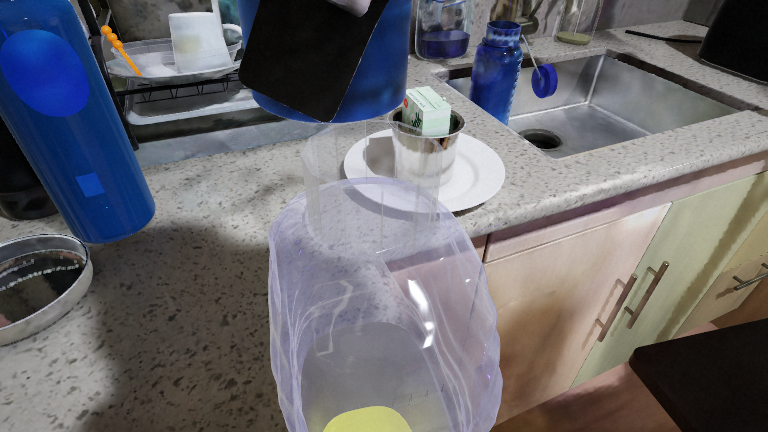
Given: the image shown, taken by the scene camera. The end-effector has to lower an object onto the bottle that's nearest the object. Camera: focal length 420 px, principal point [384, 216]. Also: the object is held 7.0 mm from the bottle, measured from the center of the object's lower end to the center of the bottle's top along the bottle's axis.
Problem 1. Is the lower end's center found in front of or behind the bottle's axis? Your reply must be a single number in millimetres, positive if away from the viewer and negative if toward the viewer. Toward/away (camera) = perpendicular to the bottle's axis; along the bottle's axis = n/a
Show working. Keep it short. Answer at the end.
Lower end at [330, 94], bottle at [373, 150]
Gap along the axis ≈ 7.0 mm
Pushed straight on, it lands at [332, 117]
Its miss has a component of 33.5 px away from the viewer
Scale that way ≈ 1.74 px/mm
Offset = 33.5 / 1.74 = 19.3 mm
Final answer: 19.3

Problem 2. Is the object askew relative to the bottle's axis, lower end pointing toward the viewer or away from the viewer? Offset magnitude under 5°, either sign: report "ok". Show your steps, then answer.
If it were straight, the object would be seen about 67° from end-on
It's seen about 69° from end-on
Its tail end leans 69 - 67 = 2° away from the viewer, so its lower end points toward the viewer
Final answer: ok

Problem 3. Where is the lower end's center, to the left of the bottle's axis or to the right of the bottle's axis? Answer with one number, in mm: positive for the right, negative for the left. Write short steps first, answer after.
Lower end at [330, 94], bottle at [373, 150]
Gap along the axis ≈ 7.0 mm
Pushed straight on, it lands at [332, 117]
Its miss has a component of 39.7 px to the left
Scale that way ≈ 3.68 px/mm
Offset = 39.7 / 3.68 = 10.8 mm
Final answer: -10.8
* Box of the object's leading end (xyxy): [253, 69, 405, 126]
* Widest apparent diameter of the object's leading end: 153 px
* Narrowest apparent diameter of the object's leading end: 57 px
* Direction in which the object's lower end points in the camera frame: [-0.03, 0.79, 0.61]
